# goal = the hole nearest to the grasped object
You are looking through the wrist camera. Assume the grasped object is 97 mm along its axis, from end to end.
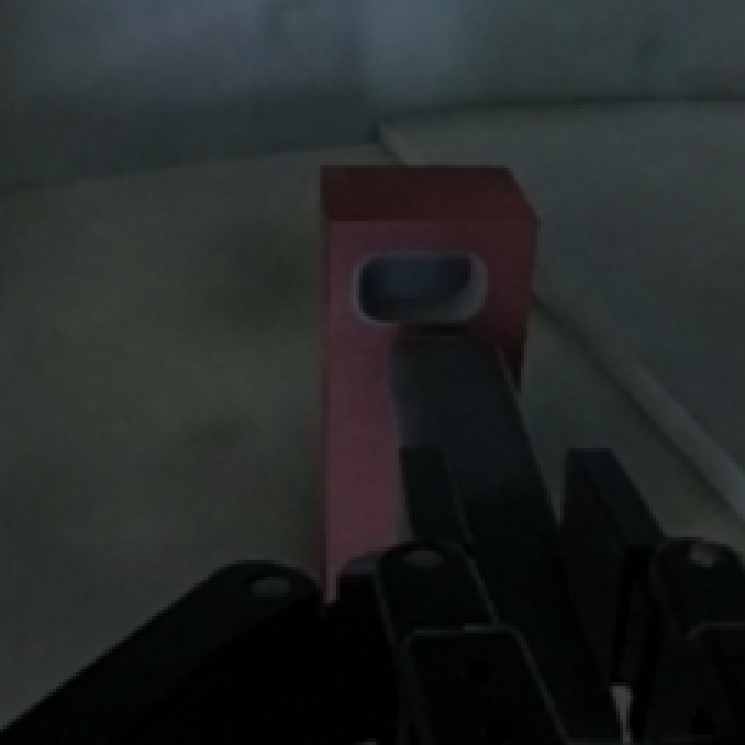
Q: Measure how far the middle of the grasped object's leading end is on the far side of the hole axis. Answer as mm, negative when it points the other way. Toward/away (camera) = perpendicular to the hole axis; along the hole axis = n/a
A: 14.1
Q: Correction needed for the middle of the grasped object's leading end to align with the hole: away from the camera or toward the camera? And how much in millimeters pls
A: 14.1 mm toward
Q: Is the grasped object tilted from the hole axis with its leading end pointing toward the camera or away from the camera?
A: Toward
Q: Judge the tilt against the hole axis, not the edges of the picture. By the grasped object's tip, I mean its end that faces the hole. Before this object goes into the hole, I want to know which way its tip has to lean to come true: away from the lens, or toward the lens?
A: Away from the lens
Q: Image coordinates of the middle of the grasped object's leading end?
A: (438,353)
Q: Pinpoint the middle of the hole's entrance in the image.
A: (420,288)
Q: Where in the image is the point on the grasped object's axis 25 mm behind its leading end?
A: (462,437)
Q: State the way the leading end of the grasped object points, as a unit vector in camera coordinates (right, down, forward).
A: [-0.11, -0.75, 0.65]
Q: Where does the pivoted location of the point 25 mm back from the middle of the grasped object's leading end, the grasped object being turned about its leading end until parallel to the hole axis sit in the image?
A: (457,419)
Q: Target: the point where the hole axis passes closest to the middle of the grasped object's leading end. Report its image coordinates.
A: (421,294)
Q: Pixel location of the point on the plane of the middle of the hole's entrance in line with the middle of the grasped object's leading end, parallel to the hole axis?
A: (436,347)
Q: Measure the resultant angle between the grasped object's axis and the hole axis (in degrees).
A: 10
